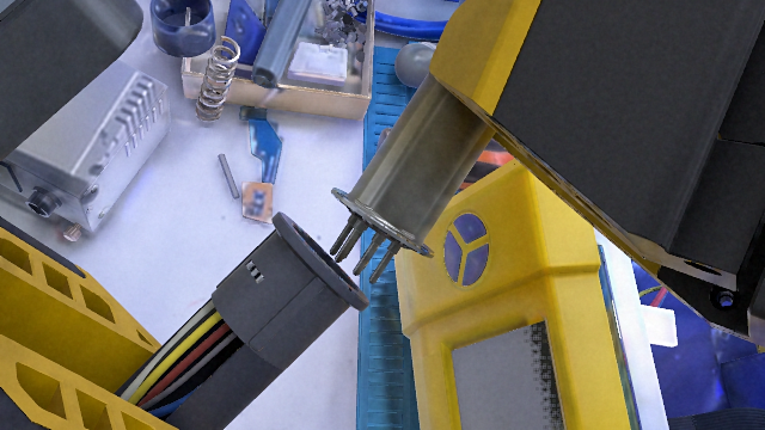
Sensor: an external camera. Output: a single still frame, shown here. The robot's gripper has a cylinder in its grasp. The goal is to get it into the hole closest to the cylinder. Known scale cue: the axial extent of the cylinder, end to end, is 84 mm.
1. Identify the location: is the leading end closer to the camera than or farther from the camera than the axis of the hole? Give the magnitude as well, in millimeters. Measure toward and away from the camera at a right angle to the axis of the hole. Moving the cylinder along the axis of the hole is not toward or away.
Hard to tell from this view: probably between 5.0 mm closer and 12.0 mm farther. A closer look or another angle would help.
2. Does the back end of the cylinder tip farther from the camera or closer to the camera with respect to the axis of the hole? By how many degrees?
6° closer
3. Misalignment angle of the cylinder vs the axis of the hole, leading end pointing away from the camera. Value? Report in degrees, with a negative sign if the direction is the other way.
6
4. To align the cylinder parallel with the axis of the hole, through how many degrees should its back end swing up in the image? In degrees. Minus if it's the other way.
-12
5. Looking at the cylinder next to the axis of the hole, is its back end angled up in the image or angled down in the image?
Up
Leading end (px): [352, 268]
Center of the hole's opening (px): [325, 257]
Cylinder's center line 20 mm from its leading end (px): [398, 198]
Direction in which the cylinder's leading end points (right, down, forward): [-0.55, 0.83, 0.06]
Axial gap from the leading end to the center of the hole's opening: 2.4 mm
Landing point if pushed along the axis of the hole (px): [345, 276]
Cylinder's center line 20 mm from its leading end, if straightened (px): [412, 210]
